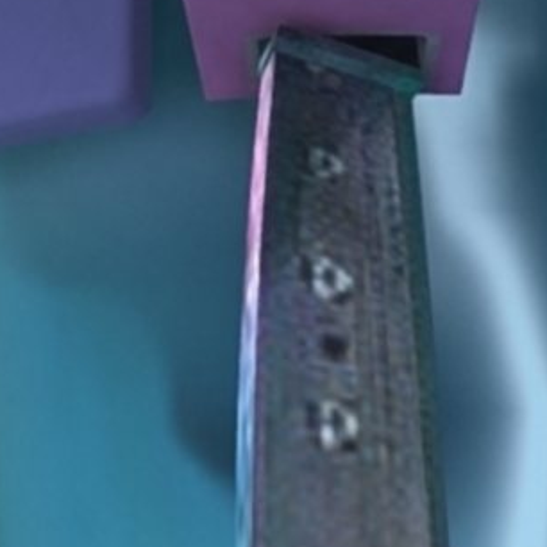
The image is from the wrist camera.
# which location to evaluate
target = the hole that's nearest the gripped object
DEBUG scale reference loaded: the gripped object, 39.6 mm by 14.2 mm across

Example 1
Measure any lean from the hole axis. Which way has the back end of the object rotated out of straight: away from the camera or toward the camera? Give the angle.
Toward the camera, 2°

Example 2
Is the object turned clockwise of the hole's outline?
Yes.

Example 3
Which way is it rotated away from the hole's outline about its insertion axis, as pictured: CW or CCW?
CW
